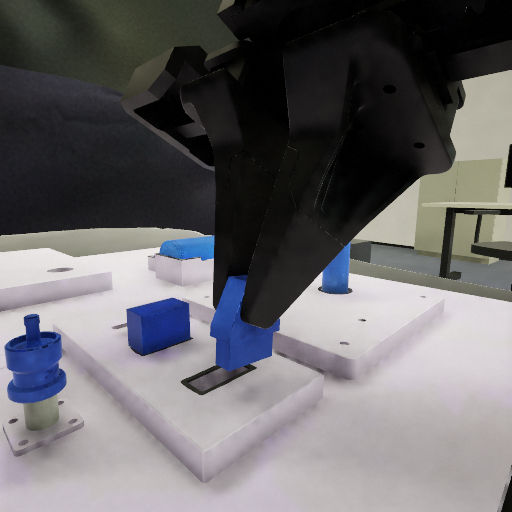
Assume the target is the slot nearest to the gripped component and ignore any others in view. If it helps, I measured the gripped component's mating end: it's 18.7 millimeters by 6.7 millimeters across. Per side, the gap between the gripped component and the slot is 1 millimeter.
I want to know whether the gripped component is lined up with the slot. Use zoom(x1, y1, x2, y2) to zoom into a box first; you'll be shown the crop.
zoom(140, 280, 350, 490)
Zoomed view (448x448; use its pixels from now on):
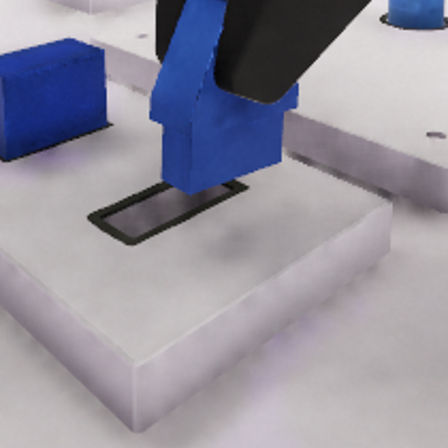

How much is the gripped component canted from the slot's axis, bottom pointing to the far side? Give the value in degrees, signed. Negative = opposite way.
-4

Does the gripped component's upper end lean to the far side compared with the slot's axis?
Yes

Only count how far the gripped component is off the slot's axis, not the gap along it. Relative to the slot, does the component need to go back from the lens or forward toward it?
Back from the lens, 5.2 mm.

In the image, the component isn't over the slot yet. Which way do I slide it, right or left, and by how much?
Left, 8.1 mm
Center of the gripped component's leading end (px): (223, 170)
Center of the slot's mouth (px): (169, 201)
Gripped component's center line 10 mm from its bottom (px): (226, 104)
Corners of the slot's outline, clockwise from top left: (97, 216), (200, 170), (236, 187), (132, 239)
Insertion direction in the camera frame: [0.00, 0.98, 0.18]
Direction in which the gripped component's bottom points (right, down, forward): [-0.05, 0.99, 0.11]
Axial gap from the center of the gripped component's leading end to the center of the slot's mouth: 7.6 mm
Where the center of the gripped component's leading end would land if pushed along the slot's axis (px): (223, 217)
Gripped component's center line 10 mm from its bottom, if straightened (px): (222, 106)
